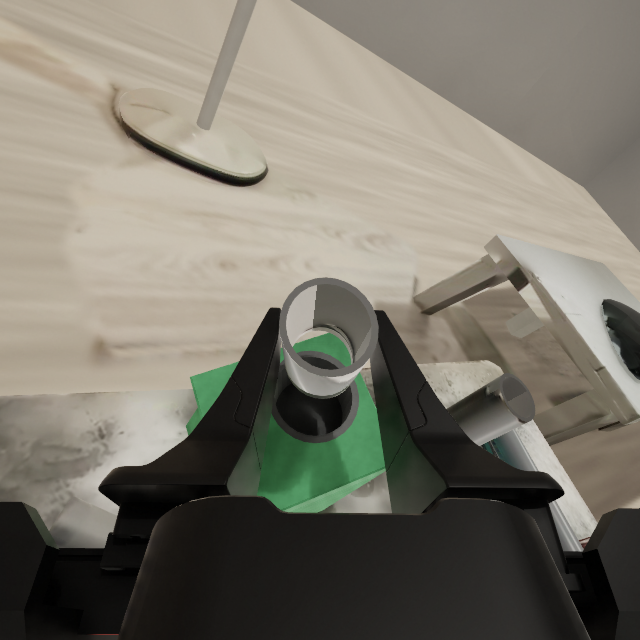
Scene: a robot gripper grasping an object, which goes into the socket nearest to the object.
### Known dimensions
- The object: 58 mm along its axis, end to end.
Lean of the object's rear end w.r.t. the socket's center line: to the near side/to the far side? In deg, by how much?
Near side, 9.8°

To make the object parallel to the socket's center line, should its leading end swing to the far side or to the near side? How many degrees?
Near side, 9.8°

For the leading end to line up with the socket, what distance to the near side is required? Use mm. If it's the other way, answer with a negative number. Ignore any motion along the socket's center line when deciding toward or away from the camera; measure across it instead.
11.1

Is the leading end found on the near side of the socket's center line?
No
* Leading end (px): (320, 361)
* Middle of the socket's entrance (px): (313, 394)
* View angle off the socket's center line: 17.5°
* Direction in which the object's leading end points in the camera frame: [-0.05, 0.30, 0.95]
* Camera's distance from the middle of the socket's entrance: 20.8 cm
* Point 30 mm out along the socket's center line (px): (318, 373)
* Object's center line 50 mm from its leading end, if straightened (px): (332, 310)
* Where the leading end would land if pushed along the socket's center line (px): (317, 373)
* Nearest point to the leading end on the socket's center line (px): (315, 384)
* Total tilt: 9.8°
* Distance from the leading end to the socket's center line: 11.1 mm
